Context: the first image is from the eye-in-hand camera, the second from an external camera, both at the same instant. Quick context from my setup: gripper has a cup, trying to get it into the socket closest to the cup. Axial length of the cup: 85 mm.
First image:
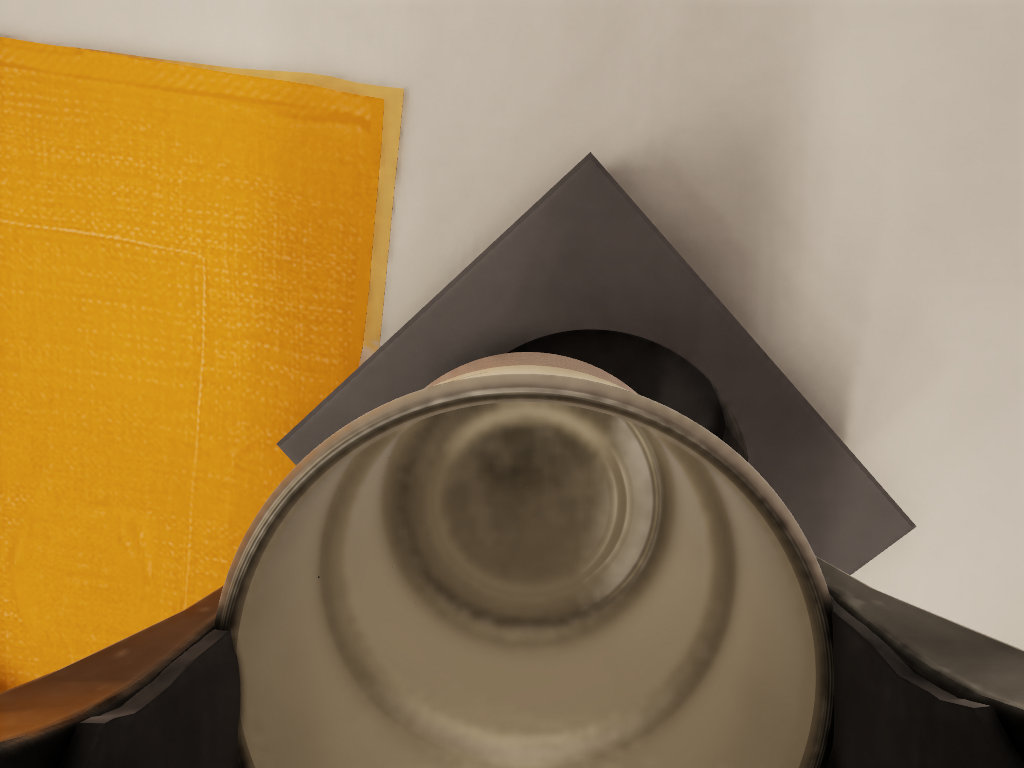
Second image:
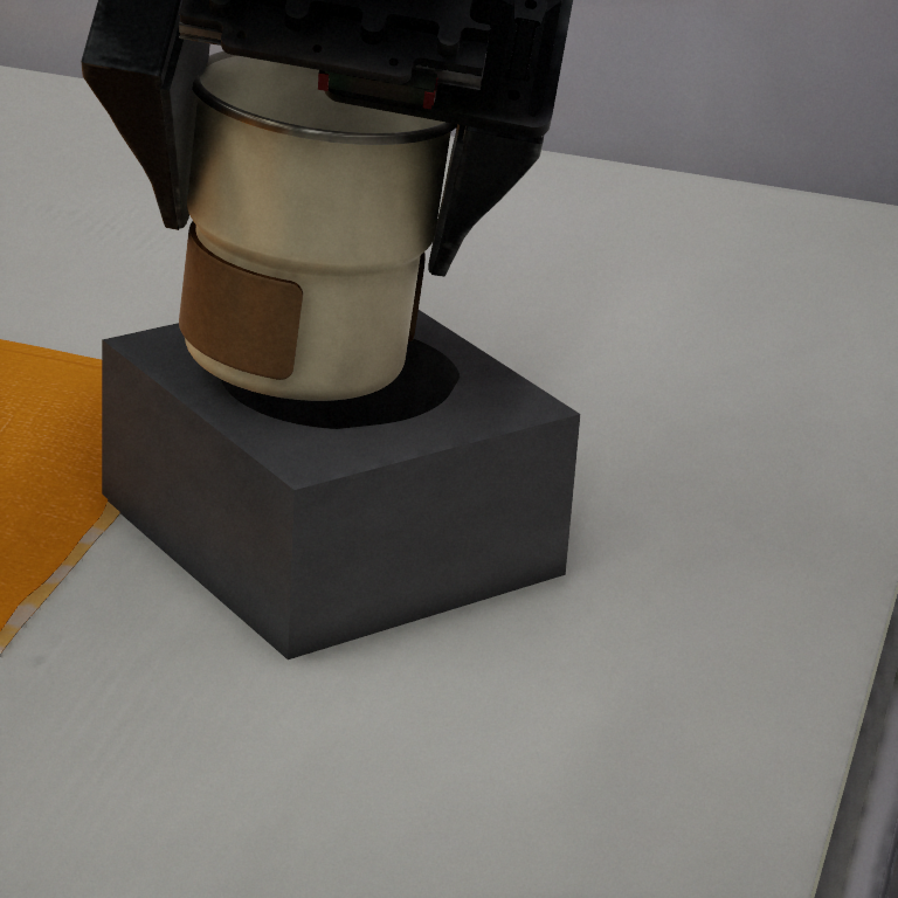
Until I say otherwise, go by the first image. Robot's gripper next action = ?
Swing the cup's rear end 4 deg to the left and 3 deg away from the viewer, pivoting on its leading end. Move the cup 13.5 mm to the right and 4.6 mm toward the viewer. Then slide it straight in.
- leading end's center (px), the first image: (527, 501)
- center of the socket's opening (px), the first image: (590, 485)
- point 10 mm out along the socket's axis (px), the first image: (589, 499)
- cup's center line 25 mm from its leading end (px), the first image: (526, 537)
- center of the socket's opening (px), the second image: (340, 374)
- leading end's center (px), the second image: (293, 359)
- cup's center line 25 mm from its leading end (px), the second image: (303, 281)
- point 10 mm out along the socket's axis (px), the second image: (342, 344)
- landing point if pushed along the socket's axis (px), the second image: (292, 373)
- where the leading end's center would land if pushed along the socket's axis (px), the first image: (529, 495)
